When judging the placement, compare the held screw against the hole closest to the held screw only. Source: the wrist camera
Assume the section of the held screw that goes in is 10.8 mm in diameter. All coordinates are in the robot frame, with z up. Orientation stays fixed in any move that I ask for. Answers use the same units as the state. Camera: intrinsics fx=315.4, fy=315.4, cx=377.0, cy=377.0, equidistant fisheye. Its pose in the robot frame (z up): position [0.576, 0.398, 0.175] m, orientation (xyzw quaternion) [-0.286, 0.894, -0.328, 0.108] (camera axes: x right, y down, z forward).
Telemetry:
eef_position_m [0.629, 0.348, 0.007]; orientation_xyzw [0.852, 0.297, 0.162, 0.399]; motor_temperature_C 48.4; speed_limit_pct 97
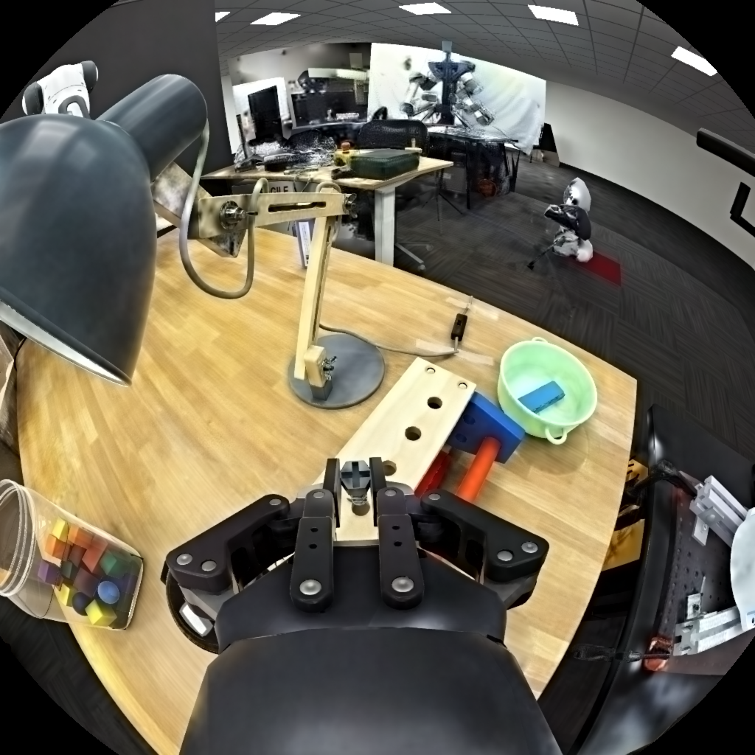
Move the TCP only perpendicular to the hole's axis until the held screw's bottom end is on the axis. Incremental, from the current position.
[0.003, -0.002, 0.000]
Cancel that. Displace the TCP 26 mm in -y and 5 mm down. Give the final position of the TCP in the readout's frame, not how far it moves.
[0.629, 0.322, 0.002]
